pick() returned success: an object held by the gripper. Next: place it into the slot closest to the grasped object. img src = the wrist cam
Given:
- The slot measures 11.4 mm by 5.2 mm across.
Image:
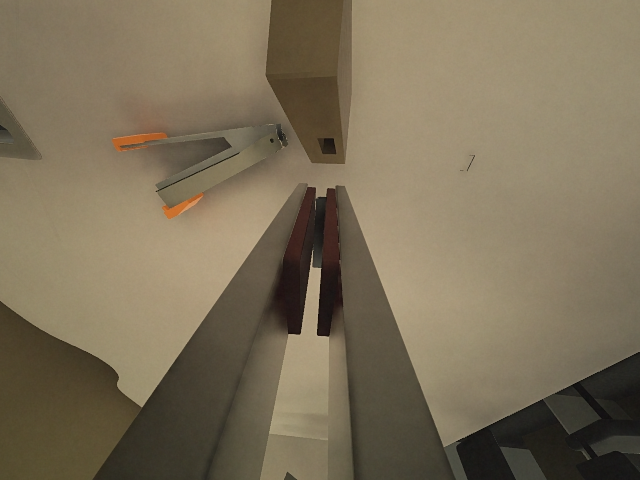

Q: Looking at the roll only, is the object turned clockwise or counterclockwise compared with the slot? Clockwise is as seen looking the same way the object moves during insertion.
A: clockwise
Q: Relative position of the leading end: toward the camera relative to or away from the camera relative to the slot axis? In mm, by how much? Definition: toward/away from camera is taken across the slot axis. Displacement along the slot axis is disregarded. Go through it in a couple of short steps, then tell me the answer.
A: Leading end at (322, 197), slot at (327, 146)
Gap along the axis ≈ 16.6 mm
Pushed straight in, it lands at (326, 152)
Its miss has a component of 5.4 px away from the camera
Scale that way ≈ 1.3 px/mm
Offset = 5.4 / 1.3 = 4.2 mm
Final answer: away, 4.2 mm
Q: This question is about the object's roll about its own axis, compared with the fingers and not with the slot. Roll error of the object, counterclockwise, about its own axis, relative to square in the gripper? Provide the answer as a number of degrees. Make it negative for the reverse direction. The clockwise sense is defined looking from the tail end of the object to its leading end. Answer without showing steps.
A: 0
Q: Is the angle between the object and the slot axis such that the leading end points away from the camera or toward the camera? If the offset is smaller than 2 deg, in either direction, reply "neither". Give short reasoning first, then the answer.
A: If it were straight, the object would be seen about 79° from end-on
It's seen about 94° from end-on
Its tail end leans 94 - 79 = 15° away from the camera, so its leading end points toward the camera
Final answer: toward
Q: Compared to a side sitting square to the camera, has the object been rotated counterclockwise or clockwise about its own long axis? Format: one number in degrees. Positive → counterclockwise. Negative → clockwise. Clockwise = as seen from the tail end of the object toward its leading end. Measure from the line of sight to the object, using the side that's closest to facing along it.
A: 1
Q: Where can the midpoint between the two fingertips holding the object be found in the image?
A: (319, 216)
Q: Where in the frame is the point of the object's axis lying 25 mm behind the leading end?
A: (318, 260)
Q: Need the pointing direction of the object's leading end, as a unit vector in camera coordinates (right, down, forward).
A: [0.06, -0.95, -0.29]
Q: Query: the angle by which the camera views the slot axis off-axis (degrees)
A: 65 deg
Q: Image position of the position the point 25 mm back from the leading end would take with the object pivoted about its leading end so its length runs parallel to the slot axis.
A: (316, 265)
